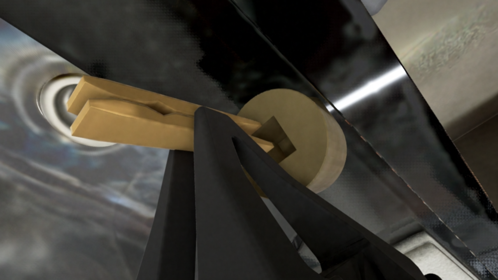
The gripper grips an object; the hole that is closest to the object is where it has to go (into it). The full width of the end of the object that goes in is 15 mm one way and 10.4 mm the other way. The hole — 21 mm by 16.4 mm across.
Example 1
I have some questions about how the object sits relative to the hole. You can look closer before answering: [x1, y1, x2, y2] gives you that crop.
[220, 70, 330, 180]
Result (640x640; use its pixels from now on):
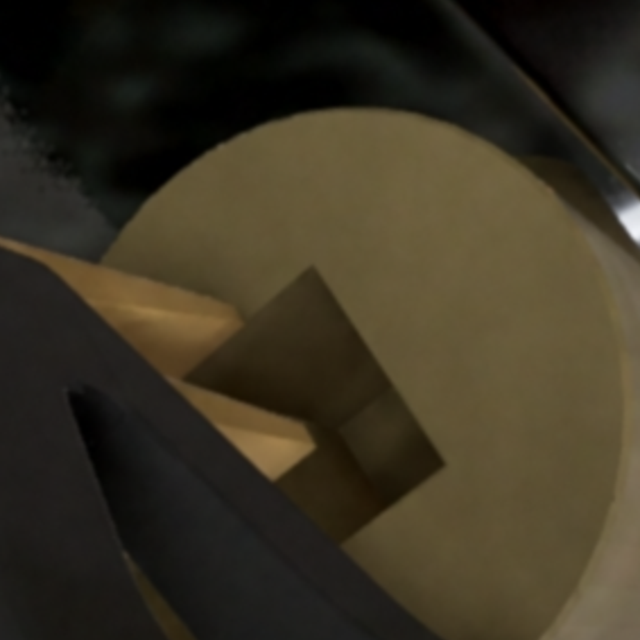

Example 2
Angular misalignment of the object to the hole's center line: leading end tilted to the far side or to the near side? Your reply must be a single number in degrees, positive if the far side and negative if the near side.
-2

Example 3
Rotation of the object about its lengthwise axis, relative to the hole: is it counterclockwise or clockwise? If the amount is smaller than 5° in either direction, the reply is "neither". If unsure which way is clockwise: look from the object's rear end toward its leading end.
neither

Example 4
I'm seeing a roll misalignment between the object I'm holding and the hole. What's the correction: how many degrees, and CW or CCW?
2° CCW

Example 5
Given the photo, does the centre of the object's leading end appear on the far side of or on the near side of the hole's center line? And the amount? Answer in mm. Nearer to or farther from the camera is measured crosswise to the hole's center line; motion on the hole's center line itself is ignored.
Far side, 6.3 mm
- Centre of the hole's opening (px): (301, 421)
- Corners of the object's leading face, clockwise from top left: (147, 376), (232, 303), (316, 447), (224, 519)
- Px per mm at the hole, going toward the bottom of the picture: 12.1
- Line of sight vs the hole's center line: 29°
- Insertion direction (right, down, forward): [0.54, 0.14, 0.83]
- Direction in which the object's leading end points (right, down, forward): [0.57, 0.11, 0.81]
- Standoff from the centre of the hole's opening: 1.3 mm
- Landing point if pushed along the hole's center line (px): (236, 412)
